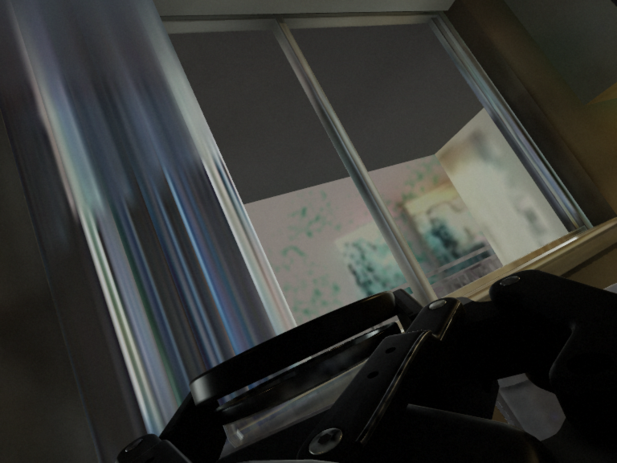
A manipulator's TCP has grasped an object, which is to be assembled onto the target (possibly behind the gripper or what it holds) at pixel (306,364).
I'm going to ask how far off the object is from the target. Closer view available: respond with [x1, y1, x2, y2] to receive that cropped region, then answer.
[150, 103, 510, 463]
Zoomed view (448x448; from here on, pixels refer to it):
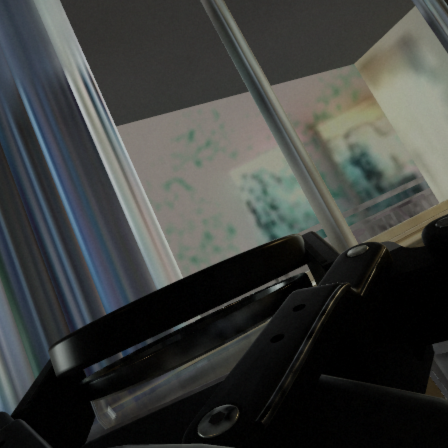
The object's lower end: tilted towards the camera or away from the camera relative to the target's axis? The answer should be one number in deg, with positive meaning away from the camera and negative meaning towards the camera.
-1
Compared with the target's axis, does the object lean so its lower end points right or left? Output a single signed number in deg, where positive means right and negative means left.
-1
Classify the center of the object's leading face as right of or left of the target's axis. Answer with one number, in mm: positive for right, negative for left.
0.0
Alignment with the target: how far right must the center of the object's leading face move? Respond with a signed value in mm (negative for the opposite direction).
0.0
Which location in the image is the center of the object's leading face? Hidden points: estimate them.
(190, 318)
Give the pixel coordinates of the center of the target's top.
(194, 325)
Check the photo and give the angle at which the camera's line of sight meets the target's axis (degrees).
88
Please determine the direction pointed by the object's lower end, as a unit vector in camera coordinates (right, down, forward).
[0.41, 0.87, -0.27]
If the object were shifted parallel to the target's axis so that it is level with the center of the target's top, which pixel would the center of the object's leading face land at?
(194, 325)
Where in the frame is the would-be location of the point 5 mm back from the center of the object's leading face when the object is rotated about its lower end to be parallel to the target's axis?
(184, 302)
